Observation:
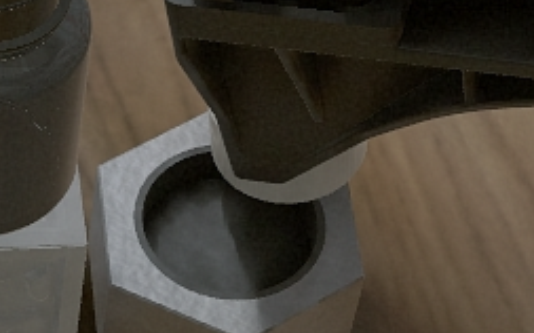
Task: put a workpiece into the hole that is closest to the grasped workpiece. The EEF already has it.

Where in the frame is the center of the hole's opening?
(230, 220)
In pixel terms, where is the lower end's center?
(289, 142)
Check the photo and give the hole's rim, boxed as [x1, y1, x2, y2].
[142, 150, 317, 293]
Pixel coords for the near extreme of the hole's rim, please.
(216, 291)
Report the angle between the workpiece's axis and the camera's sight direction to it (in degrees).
39°
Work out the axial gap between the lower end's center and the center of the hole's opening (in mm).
8.1 mm
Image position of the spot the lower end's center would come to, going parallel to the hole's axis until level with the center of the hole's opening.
(285, 162)
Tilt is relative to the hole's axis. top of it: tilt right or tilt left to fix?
right
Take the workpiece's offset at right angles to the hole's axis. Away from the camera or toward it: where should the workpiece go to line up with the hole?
Toward it
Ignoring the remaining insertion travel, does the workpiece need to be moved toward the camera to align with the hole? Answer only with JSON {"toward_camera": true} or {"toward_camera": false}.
{"toward_camera": true}
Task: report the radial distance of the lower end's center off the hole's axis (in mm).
22.8 mm
